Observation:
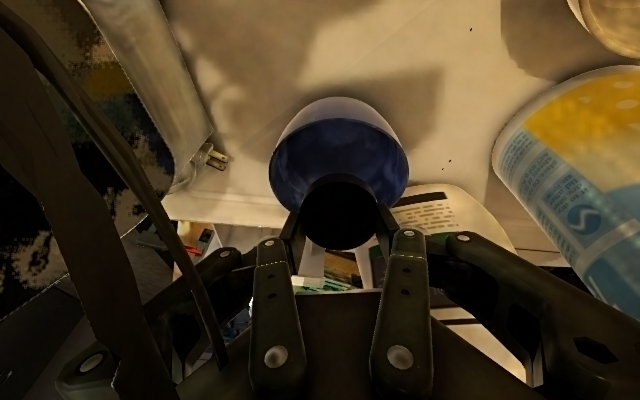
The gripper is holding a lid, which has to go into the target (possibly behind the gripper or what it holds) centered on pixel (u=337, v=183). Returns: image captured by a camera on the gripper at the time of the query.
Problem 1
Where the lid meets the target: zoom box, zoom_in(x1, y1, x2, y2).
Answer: zoom_in(170, 10, 460, 300)
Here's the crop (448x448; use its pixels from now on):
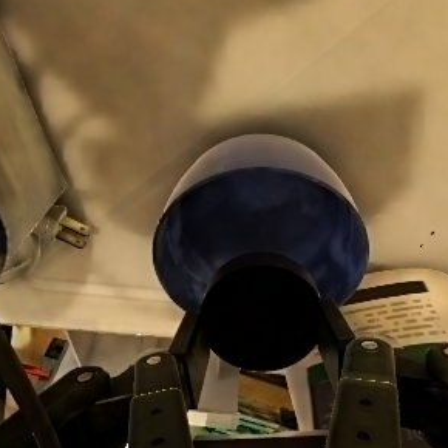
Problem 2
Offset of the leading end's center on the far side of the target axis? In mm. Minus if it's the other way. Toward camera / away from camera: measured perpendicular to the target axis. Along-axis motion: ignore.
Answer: -5
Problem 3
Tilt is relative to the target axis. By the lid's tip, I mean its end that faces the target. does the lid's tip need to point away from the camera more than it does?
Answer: no
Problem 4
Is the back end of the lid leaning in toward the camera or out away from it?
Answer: toward
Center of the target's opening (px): [258, 268]
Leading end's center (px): [260, 305]
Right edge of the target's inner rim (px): [364, 267]
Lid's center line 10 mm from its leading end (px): [261, 317]
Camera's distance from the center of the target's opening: 17.8 cm
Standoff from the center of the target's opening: 30 mm
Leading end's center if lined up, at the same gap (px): [258, 313]
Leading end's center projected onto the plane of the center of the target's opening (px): [260, 260]
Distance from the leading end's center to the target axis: 6 mm
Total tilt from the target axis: 18°
